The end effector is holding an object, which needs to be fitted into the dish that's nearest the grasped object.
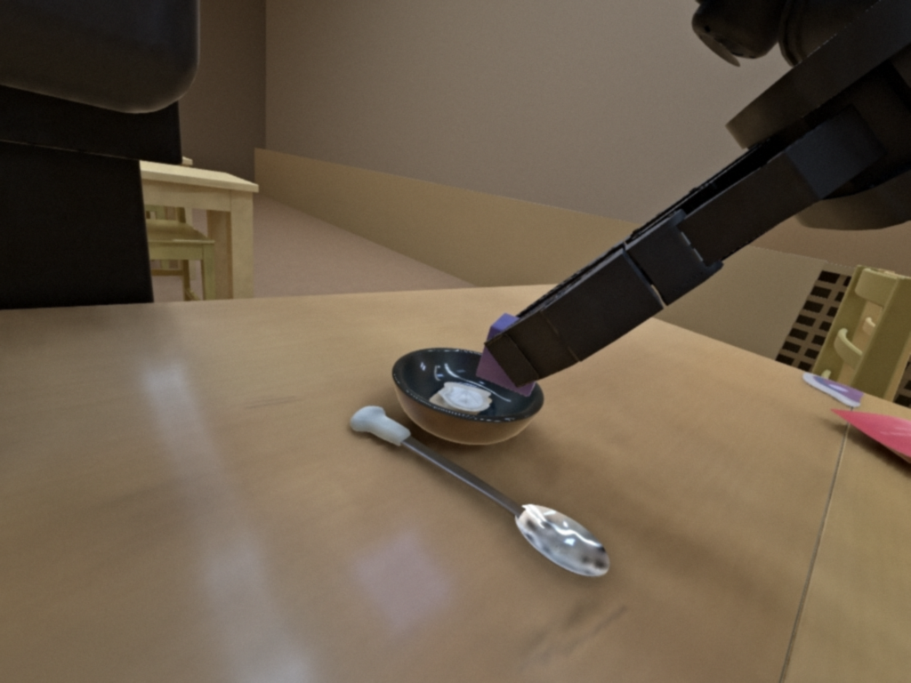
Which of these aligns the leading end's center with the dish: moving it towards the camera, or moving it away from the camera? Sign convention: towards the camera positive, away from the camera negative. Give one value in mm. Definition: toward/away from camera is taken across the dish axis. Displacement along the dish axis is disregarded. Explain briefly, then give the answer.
Leading end at (507, 376), dish at (468, 377)
Gap along the axis ≈ 20.1 mm
Pushed straight in, it lands at (499, 408)
Its miss has a component of 22.4 px towards the camera
Scale that way ≈ 0.79 px/mm
Offset = 22.4 / 0.79 = 28.4 mm
Answer: -28.4

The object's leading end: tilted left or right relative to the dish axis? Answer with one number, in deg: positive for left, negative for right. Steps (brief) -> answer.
Leading end at (507, 376)
10 mm back along its center line: (513, 360)
If it were straight, that would be at (512, 359)
The difference has a component of 1.4 px right
At about 1.92 px/mm, that's 1.4 / 1.92 = 0.7 mm
Its upper end leans asin(0.7 / 10) = 4° that way, so its leading end points left
Answer: 4

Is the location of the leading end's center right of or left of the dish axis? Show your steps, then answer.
Leading end at (507, 376), dish at (468, 377)
Gap along the axis ≈ 20.1 mm
Pushed straight in, it lands at (499, 408)
Its miss has a component of 37.0 px right
Scale that way ≈ 1.71 px/mm
Offset = 37.0 / 1.71 = 21.6 mm
Answer: right

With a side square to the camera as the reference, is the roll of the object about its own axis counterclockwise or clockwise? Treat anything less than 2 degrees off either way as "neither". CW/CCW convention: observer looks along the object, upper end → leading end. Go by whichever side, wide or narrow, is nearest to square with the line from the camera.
clockwise
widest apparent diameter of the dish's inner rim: 138 px
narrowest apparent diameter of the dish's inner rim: 60 px
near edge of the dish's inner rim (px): (457, 411)
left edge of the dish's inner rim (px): (403, 362)
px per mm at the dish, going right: 1.6
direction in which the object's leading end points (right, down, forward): [-0.24, 0.89, 0.39]
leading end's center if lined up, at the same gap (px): (475, 348)
